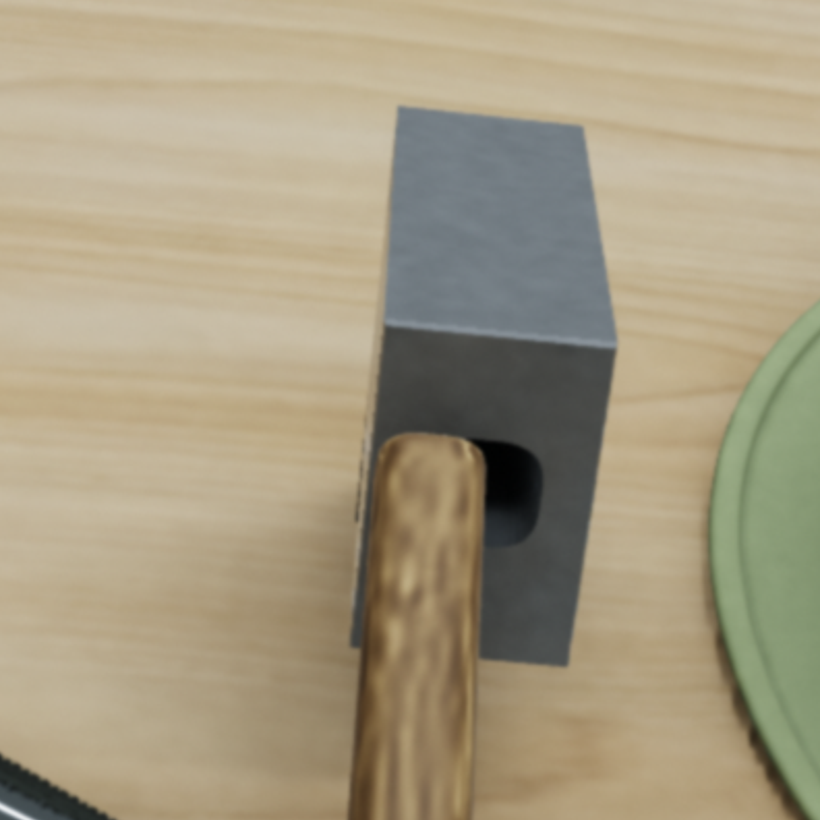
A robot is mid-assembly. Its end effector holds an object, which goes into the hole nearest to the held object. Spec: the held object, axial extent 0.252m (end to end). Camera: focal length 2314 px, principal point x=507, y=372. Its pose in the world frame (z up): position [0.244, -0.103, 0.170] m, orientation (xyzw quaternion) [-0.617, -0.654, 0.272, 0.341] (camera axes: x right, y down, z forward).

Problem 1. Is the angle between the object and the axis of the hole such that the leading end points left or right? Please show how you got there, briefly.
Leading end at x=429, y=469
20 mm back along its center line: x=416, y=696
If it were straight, that would be at x=427, y=625
The difference has a component of 11.4 px left
At about 16.83 px/mm, that's 11.4 / 16.83 = 0.7 mm
Its back end leans asin(0.7 / 20) = 2° that way, so its leading end points right
=> Right

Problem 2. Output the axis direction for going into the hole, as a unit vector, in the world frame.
[-0.97, 0.00, -0.24]

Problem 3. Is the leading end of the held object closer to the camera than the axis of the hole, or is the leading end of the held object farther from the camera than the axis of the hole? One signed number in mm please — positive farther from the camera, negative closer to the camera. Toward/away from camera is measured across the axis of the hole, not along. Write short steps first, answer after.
Leading end at x=429, y=469, hole at x=481, y=494
Gap along the axis ≈ 24.2 mm
Pushed straight in, it lands at x=432, y=324
Its miss has a component of 170.5 px closer to the camera
Scale that way ≈ 11.62 px/mm
Offset = 170.5 / 11.62 = 14.7 mm
=> -14.7

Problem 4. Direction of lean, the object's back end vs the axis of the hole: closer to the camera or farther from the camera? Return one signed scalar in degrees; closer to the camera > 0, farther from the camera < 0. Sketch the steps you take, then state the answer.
If it were straight, the object would be seen about 27° from end-on
It's seen about 43° from end-on
Its back end leans 43 - 27 = 16° farther from the camera, so its leading end points closer to the camera
=> -16

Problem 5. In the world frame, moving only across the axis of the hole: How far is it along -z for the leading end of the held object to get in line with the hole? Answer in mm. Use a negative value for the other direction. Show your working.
Move right ≈ 3.8 mm, along [-0.02, 0.99, 0.10]
Move farther from the camera ≈ 14.7 mm, along [0.24, 0.11, -0.97]
z: 3.8 × 0.1 + 14.7 × -0.97 = -13.9 mm
=> 13.9

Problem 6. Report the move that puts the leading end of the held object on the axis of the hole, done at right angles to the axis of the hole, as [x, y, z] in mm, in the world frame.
[3.4, 5.3, -13.8]

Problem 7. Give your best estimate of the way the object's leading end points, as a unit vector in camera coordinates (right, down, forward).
[0.01, -0.65, 0.76]
